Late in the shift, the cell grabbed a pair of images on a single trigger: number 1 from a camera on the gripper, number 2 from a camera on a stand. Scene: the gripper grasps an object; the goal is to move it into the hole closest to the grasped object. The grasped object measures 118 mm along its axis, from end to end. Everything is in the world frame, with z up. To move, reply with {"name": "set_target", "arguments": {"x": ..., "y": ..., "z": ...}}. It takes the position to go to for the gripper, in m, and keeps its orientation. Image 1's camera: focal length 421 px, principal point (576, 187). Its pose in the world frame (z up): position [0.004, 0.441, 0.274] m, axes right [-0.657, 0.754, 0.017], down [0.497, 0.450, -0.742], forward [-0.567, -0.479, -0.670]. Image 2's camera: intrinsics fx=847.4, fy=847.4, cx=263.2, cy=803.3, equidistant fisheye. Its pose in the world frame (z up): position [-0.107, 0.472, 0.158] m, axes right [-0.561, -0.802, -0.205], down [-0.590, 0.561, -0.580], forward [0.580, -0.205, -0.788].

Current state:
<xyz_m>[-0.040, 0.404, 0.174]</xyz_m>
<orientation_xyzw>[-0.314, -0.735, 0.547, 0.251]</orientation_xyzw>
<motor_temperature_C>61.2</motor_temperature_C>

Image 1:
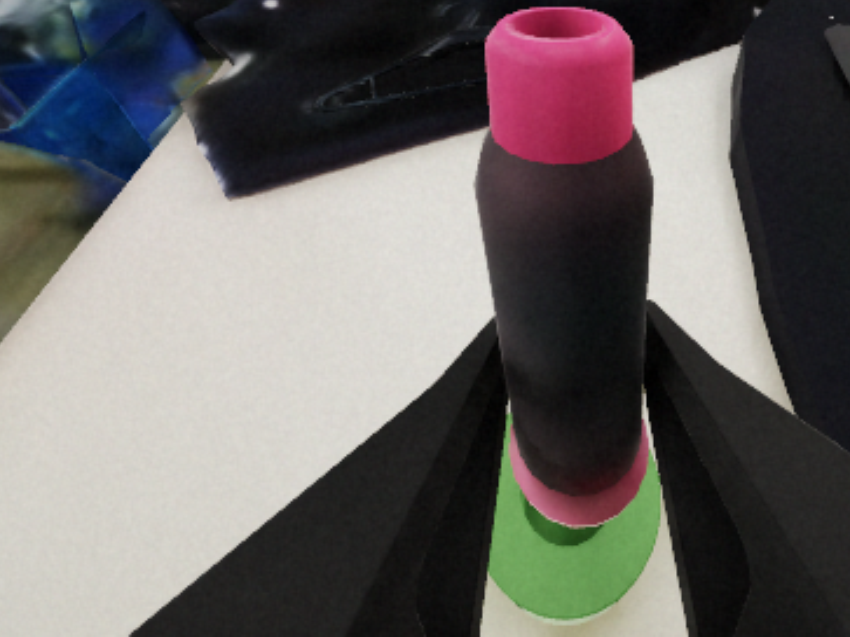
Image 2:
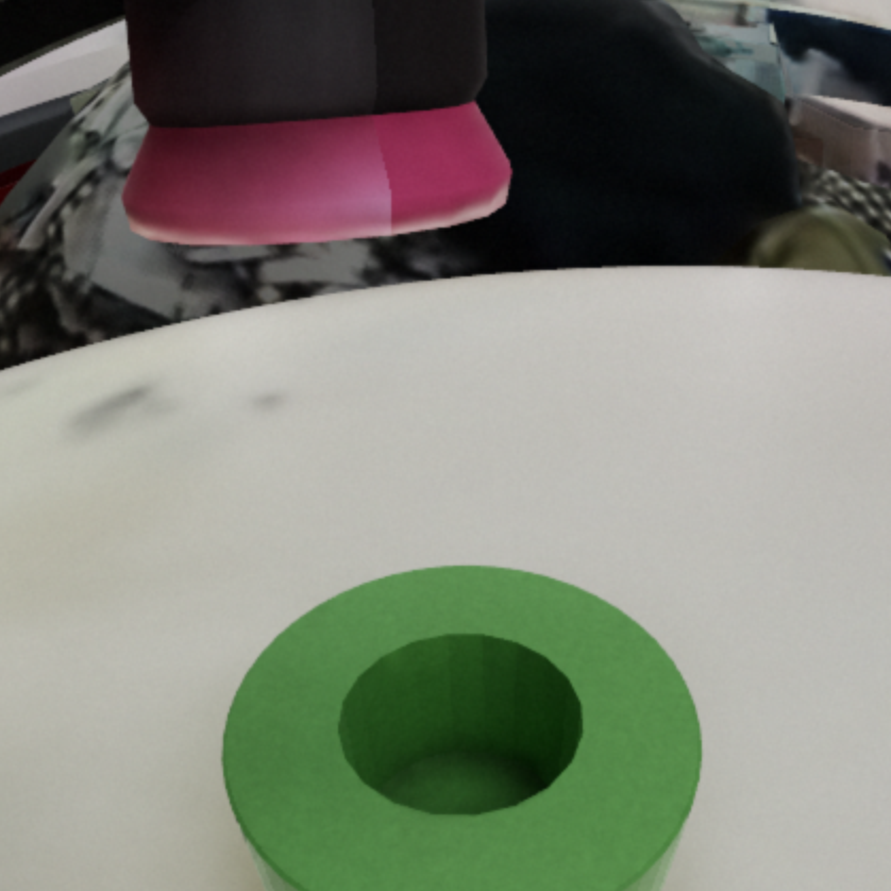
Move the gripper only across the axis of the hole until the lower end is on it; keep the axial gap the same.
{"name": "set_target", "arguments": {"x": -0.045, "y": 0.395, "z": 0.174}}

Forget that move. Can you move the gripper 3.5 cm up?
{"name": "set_target", "arguments": {"x": -0.040, "y": 0.404, "z": 0.209}}
